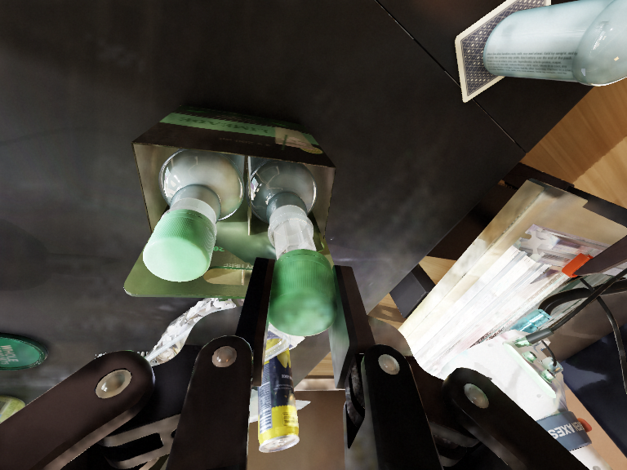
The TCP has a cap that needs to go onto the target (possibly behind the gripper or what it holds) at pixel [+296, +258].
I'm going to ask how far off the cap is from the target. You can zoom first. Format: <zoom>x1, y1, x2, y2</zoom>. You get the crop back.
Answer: <zoom>220, 220, 360, 360</zoom>
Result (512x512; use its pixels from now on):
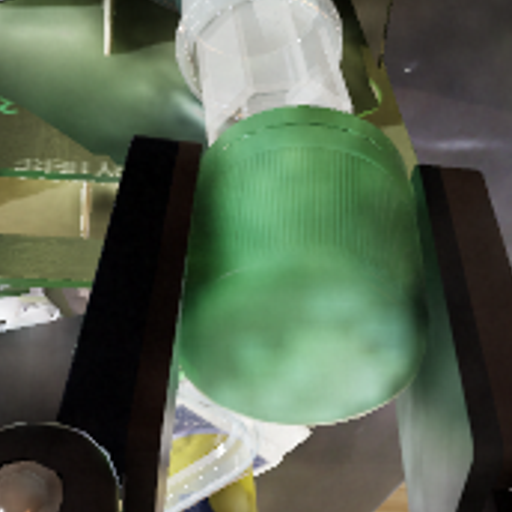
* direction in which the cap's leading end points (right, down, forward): [-0.03, -0.54, 0.84]
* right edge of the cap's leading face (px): (409, 176)
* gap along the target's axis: 14 mm
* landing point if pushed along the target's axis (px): (284, 110)
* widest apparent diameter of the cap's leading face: 213 px
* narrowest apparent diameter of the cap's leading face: 161 px

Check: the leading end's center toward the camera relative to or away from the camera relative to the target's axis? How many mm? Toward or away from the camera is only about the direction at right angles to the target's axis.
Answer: toward, 5 mm

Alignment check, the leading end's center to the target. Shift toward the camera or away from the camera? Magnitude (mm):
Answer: away, 5 mm
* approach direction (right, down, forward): [-0.20, -0.59, 0.78]

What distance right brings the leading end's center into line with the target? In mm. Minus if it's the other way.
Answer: -1

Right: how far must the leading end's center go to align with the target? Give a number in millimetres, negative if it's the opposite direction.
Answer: -1
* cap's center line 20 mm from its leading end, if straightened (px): (337, 336)

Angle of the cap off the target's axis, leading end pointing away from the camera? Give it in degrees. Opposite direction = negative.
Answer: +6

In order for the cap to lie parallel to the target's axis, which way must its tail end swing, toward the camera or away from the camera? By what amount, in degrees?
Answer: away, 6 deg
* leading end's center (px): (303, 189)

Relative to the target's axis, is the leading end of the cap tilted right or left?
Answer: right

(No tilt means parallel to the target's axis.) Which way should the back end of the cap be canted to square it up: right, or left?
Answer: It should be canted right.
